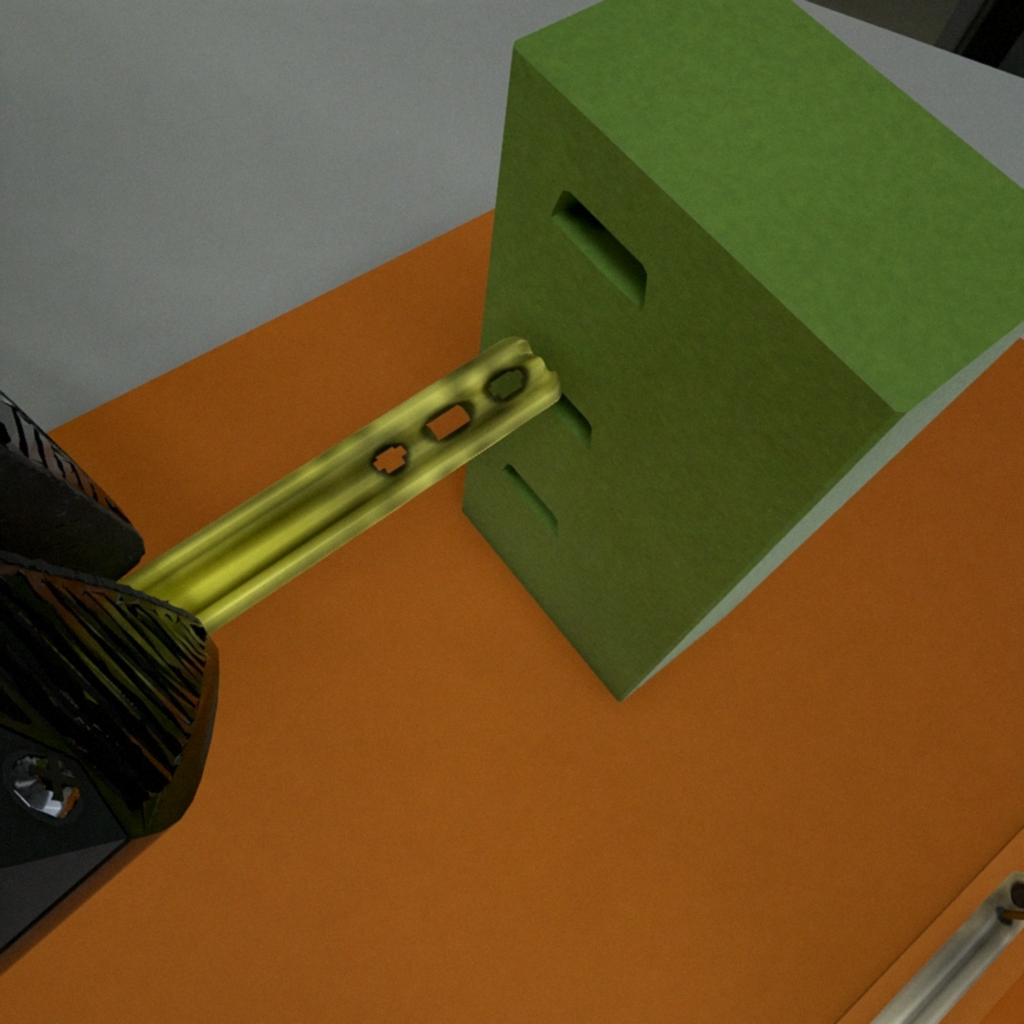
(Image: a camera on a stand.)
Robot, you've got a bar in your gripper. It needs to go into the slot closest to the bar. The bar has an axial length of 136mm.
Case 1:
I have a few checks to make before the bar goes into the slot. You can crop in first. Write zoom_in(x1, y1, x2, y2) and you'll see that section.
zoom_in(260, 120, 680, 540)
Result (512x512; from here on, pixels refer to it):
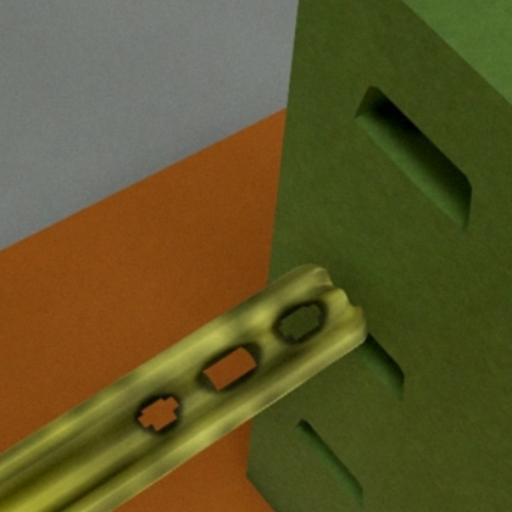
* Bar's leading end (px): [342, 292]
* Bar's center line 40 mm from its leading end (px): [76, 465]
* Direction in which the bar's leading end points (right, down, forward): [0.78, -0.55, 0.30]
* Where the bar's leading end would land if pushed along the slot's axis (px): [358, 282]
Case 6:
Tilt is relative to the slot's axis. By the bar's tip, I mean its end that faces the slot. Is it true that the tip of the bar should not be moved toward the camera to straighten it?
Yes
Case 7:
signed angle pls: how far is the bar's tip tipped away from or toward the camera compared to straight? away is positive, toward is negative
-2°
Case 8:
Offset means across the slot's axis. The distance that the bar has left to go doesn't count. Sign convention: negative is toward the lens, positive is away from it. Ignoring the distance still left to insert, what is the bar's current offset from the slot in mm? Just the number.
-8.3
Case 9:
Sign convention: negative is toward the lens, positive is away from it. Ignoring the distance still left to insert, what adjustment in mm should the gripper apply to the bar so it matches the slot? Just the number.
8.3
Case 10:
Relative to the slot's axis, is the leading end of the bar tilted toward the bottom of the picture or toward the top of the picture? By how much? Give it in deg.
Up, 1 deg
